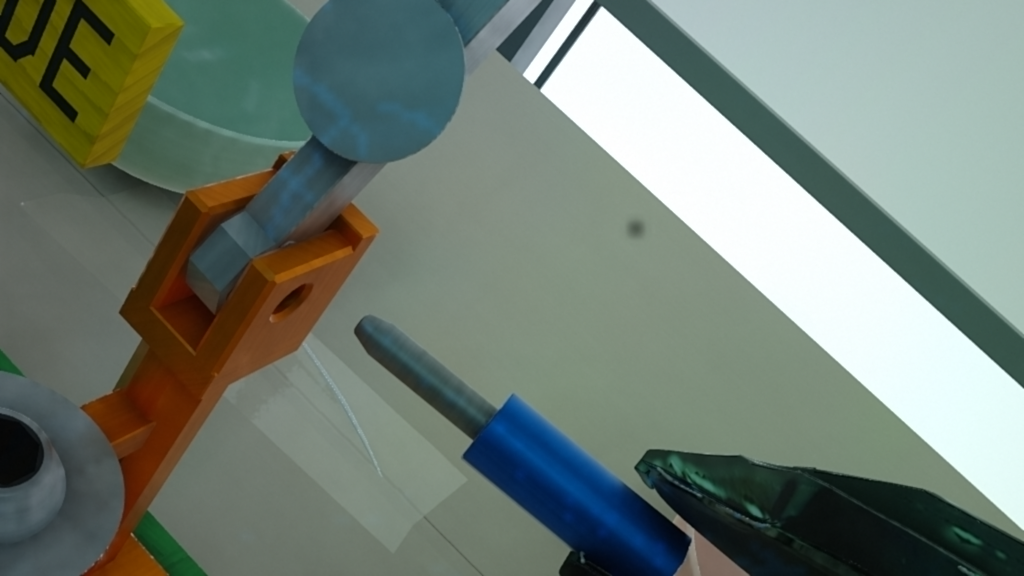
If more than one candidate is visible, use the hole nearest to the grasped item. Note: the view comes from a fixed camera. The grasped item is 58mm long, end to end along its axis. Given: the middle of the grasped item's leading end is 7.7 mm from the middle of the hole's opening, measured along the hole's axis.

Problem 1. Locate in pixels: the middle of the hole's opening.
[291, 301]
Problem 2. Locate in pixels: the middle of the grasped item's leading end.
[360, 322]
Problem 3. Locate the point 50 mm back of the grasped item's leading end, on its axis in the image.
[620, 535]
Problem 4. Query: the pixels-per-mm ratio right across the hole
7.0
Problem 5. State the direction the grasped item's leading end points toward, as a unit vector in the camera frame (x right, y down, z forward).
[-0.78, -0.63, 0.06]
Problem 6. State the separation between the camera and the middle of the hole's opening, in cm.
15.1 cm
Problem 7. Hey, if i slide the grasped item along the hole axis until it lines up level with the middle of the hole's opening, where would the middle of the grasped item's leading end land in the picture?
[325, 286]
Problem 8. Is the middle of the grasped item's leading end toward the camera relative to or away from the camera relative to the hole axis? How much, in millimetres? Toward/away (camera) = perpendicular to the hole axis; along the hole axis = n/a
Away, 6 mm
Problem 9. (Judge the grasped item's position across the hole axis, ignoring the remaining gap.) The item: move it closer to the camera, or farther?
Closer
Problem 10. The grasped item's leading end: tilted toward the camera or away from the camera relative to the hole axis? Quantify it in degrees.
Toward, 4°
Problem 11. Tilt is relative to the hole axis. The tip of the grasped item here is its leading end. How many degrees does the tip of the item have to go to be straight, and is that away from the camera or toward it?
4°, away from the camera
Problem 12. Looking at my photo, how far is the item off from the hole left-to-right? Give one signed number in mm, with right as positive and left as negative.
+5 mm
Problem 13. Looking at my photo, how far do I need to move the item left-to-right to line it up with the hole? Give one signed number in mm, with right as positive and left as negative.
-5 mm
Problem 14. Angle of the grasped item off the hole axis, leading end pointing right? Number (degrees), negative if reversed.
-7
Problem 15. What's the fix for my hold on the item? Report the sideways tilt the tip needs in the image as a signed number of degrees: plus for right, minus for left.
7°
